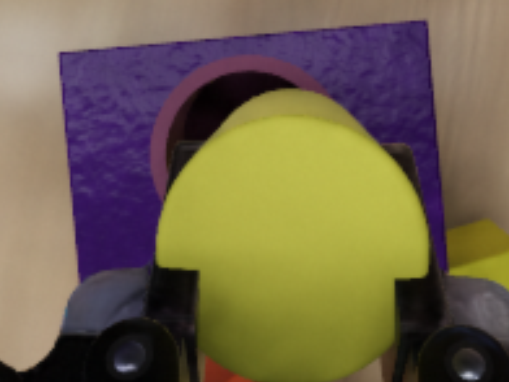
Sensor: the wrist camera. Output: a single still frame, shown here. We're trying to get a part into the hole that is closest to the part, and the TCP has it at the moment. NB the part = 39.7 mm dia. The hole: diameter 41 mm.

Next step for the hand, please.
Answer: Move the part 10.1 mm to the left and 3.7 mm toward the top of the picture. Then push it straight in.
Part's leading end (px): (291, 170)
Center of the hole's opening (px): (249, 155)
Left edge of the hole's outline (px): (165, 154)
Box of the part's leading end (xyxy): [209, 89, 373, 251]
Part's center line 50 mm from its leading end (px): (292, 214)

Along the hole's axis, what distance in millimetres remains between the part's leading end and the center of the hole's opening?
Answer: Unclear when looking along the axis: roughly 0 to 6 mm. A side view would help.
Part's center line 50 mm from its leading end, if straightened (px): (296, 215)
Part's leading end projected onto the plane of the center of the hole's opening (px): (291, 170)
